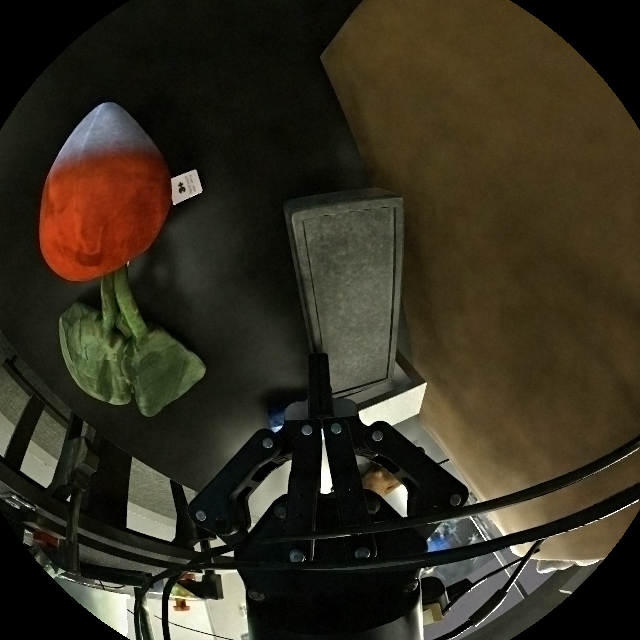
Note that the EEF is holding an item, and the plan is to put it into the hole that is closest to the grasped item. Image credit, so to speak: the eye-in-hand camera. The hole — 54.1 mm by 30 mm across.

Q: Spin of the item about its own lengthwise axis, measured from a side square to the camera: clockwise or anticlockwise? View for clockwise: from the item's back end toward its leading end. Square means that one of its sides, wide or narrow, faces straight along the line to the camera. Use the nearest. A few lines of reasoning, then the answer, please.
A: Across its leading end, its midline runs from [320, 386] to [385, 368]
Square to the camera, that would run from [319, 379] to [387, 375]
So it's rolled about 16° anticlockwise
Answer: anticlockwise

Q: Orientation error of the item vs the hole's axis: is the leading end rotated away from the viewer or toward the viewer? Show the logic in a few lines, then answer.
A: If it were straight, the item would be seen about 42° from end-on
It's seen about 39° from end-on
Its back end leans 42 - 39 = 3° toward the viewer, so its leading end points away from the viewer
Answer: away

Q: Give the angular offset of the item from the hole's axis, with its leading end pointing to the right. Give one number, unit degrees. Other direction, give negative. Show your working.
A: Leading end at [353, 377]
50 mm back along its center line: [350, 326]
If it were straight, that would be at [350, 323]
The difference has a component of 0.6 px to the right
At about 1.6 px/mm, that's 0.6 / 1.6 = 0.4 mm
Its back end leans asin(0.4 / 50) = 0° that way
Answer: 0

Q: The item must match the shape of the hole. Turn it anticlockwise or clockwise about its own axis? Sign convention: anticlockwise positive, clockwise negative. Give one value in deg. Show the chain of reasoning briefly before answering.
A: Across its leading end, its midline runs from [320, 386] to [385, 368]
Matched to the hole, that would run from [321, 389] to [383, 366]
So it's rolled about 5° clockwise
Answer: +5

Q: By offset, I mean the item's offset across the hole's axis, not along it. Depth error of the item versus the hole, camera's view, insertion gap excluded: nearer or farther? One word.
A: nearer

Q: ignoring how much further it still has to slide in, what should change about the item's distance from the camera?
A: make it farther

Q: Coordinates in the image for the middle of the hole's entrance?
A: [372, 380]

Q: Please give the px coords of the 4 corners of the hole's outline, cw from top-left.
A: [333, 379], [392, 358], [411, 381], [348, 407]

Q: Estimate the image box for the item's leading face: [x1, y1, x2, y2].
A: [316, 356, 392, 401]

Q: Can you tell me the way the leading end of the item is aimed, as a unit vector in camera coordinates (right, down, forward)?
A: [0.12, 0.79, 0.61]

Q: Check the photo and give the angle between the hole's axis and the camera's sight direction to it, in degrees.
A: 42°

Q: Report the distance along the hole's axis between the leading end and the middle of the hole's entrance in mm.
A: 8.2 mm

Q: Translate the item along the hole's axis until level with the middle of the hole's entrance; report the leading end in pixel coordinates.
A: [353, 384]

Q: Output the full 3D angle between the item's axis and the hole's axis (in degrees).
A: 3°
